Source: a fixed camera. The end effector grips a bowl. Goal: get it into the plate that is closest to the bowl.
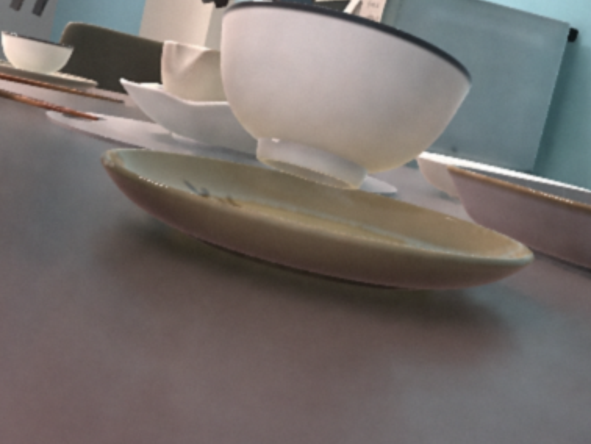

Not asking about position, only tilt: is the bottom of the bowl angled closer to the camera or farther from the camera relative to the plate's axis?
closer
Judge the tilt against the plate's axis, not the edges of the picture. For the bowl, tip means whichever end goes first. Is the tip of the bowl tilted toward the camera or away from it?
toward
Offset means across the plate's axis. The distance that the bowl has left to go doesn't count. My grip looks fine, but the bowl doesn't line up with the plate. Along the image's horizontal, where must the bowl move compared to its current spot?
To the right of it.
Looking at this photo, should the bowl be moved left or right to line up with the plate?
It should be moved right.
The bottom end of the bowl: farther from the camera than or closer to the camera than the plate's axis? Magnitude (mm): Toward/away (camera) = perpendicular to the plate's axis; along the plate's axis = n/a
Unclear from this view: probably between 31 mm closer and 3 mm closer. I'd look again from closer, or from another side.
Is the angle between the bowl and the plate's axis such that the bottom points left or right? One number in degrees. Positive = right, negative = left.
-4
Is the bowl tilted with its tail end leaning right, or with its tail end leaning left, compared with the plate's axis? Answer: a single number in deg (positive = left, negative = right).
-4
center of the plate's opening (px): [313, 196]
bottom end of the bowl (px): [307, 174]
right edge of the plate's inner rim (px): [522, 245]
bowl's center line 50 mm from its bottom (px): [339, 68]
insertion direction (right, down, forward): [-0.21, 0.97, 0.12]
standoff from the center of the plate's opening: 11 mm
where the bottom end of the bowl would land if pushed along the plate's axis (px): [301, 198]
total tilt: 12°
